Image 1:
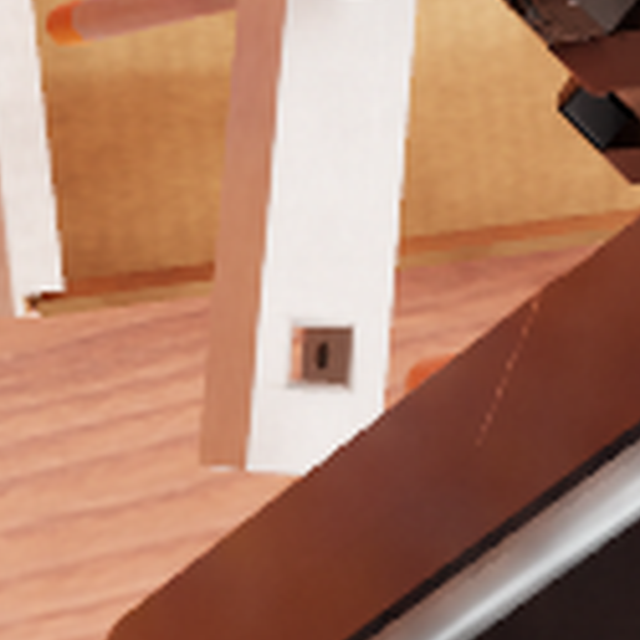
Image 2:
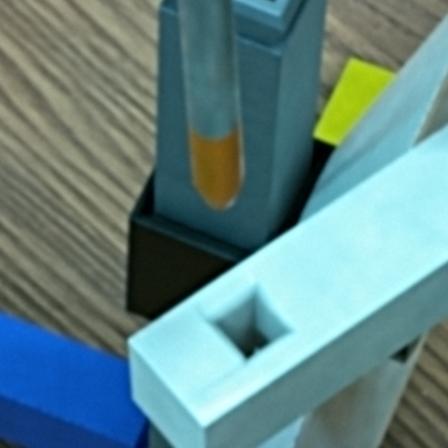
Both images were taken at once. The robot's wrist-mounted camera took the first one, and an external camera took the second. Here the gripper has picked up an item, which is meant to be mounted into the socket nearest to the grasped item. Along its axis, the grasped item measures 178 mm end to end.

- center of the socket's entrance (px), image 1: [321, 353]
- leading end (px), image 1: [419, 385]
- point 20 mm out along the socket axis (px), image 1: [404, 357]
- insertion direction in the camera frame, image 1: [-0.57, 0.03, 0.82]
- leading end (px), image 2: [220, 201]
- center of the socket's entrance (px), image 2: [251, 323]
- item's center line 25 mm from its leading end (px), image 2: [209, 51]
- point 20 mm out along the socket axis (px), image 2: [251, 237]
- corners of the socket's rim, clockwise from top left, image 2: [211, 319], [256, 288], [291, 328], [246, 359]
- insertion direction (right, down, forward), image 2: [0.00, 0.45, 0.89]
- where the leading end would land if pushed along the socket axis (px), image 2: [221, 324]
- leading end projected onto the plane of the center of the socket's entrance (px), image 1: [300, 378]

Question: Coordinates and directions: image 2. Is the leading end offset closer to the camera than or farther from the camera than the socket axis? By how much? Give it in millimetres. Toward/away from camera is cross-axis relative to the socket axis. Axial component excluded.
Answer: 0.0 mm

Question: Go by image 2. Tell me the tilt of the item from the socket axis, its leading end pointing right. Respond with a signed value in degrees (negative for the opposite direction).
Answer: 2.0

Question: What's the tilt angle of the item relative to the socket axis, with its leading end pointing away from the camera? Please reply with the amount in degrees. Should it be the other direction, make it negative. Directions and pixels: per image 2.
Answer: -7.1

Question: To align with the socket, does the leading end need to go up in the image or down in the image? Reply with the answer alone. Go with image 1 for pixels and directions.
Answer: up

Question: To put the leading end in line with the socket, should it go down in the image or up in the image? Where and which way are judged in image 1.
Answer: up
